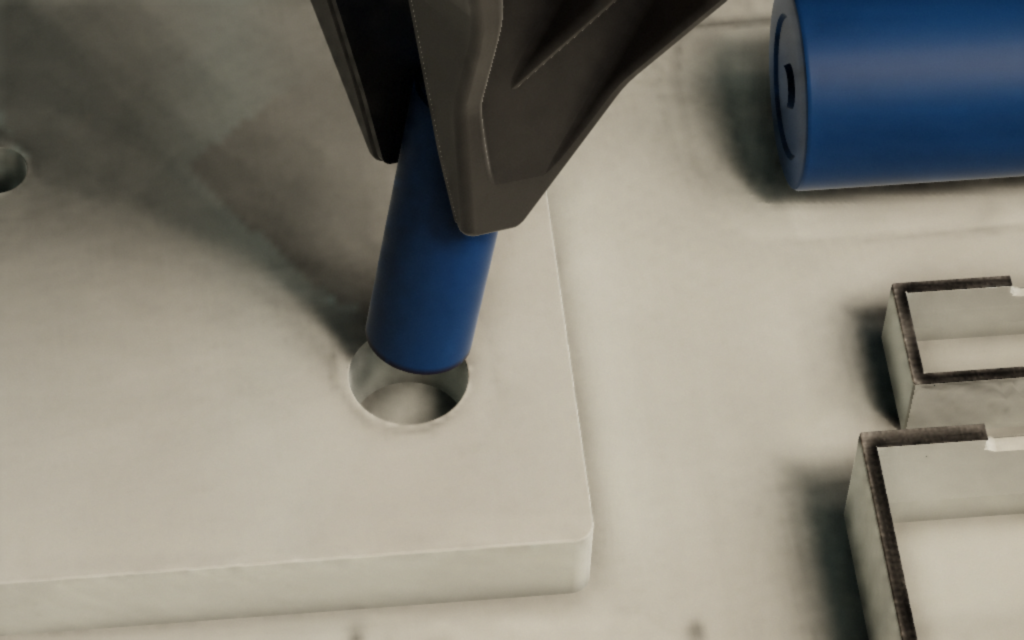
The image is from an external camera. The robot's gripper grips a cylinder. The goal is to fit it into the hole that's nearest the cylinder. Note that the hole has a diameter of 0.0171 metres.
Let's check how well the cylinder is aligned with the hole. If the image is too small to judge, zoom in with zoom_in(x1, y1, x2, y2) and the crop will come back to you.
zoom_in(260, 100, 590, 430)
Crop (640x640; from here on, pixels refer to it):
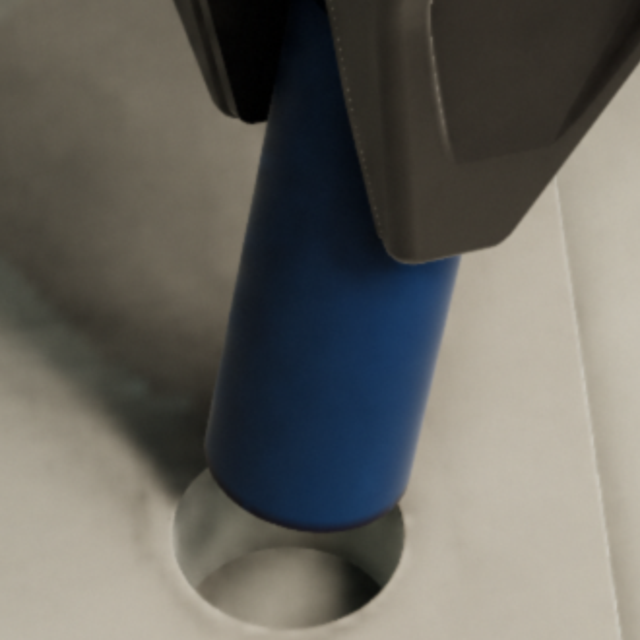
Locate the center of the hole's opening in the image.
(288, 533)
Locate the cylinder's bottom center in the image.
(306, 461)
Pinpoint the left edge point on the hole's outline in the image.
(172, 533)
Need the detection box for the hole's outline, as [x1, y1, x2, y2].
[173, 442, 402, 626]
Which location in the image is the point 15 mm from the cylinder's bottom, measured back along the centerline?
(337, 318)
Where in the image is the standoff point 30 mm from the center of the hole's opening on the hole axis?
(287, 284)
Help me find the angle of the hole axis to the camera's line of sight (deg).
36.1
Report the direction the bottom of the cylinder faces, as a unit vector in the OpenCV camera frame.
[-0.17, 0.70, 0.70]
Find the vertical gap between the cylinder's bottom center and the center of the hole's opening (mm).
5.2
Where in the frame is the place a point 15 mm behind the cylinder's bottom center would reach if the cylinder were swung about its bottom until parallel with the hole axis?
(306, 337)
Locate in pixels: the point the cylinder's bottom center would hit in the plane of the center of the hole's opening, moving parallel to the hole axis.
(306, 502)
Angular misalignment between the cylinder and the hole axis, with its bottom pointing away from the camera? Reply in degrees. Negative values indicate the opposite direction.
-7.5
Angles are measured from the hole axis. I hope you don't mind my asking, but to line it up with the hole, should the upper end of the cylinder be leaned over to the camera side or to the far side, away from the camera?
Camera side
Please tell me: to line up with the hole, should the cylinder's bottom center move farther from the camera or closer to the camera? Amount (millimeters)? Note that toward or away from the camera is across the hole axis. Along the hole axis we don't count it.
2.8 mm closer
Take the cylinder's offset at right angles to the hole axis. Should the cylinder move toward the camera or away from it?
toward
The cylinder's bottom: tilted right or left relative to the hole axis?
left
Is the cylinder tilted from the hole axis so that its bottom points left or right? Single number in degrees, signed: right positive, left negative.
-8.6
